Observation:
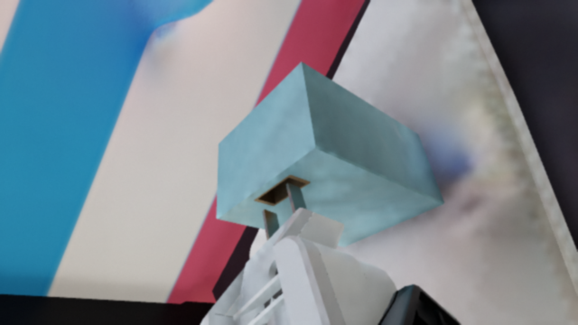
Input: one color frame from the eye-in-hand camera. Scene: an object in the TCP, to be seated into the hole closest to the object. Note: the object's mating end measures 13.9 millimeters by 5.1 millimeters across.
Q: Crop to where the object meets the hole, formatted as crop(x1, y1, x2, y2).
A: crop(110, 85, 350, 325)
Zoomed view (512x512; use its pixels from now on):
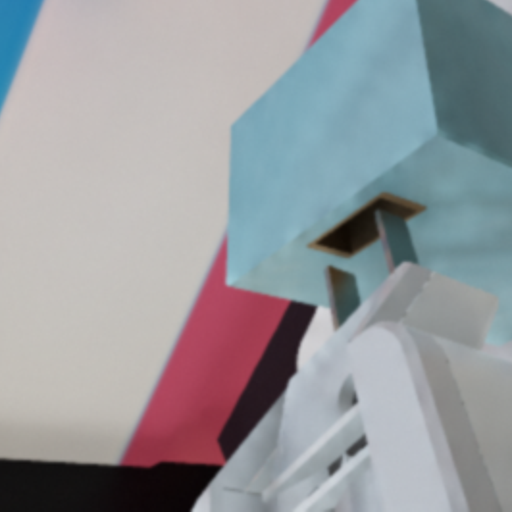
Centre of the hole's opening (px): (364, 227)
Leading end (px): (363, 244)
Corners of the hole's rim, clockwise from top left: (314, 243), (380, 197), (418, 210), (351, 254)
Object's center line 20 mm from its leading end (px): (390, 359)
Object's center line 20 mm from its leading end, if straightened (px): (375, 381)
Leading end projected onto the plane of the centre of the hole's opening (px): (361, 220)
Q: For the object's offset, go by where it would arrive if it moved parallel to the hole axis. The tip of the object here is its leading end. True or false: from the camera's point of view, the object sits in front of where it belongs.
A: True
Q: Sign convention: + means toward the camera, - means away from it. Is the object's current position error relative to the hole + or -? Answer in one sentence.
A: The error is +.
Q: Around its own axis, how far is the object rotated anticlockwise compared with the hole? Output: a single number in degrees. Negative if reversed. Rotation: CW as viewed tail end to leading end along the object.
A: 0
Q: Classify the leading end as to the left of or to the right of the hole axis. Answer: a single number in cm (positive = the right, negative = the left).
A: 0.0
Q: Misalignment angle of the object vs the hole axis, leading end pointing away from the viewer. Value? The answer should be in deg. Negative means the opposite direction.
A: +17
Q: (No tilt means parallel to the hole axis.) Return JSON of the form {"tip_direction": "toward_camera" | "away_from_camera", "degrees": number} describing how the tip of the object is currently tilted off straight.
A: {"tip_direction": "away_from_camera", "degrees": 17}
